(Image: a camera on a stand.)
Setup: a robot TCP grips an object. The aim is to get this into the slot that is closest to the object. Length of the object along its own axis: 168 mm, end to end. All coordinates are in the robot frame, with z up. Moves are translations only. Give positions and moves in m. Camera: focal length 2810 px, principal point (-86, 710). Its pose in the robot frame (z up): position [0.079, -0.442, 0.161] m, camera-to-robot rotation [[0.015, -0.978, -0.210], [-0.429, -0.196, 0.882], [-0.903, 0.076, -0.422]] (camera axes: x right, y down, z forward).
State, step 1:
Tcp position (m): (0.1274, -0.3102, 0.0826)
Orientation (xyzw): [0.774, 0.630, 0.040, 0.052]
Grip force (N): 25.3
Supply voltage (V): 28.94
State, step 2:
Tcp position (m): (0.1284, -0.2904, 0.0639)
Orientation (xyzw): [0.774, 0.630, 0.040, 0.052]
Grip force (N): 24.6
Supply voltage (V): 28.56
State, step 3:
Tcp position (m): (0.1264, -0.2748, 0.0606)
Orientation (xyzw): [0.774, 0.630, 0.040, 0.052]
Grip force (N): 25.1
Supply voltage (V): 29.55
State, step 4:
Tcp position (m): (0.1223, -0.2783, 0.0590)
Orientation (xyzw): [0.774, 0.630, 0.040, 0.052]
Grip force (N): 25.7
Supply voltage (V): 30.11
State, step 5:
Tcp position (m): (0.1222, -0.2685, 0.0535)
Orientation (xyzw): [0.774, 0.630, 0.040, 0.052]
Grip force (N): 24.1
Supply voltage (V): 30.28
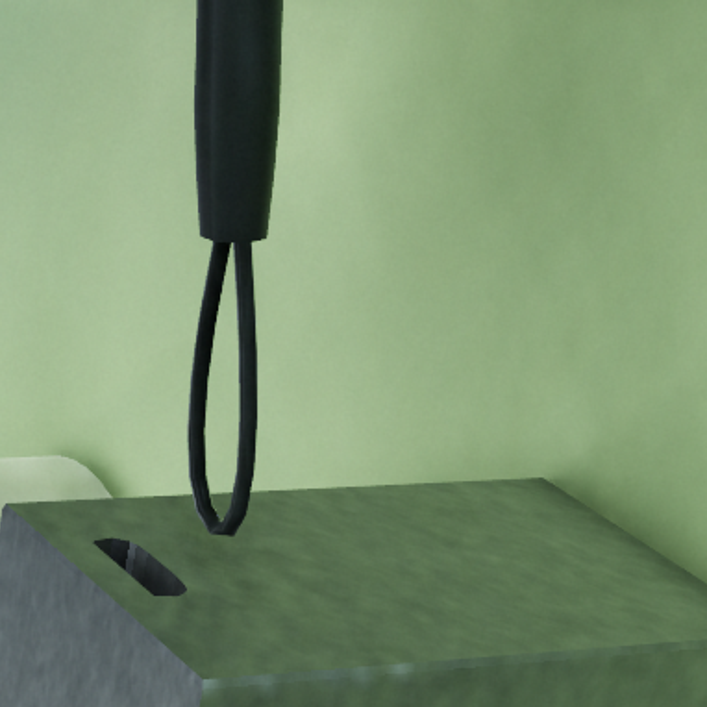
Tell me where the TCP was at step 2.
(0.1284, -0.2904, 0.0639)
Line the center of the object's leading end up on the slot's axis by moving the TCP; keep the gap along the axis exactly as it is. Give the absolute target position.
(0.1223, -0.2680, 0.0595)
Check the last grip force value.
24.1 N
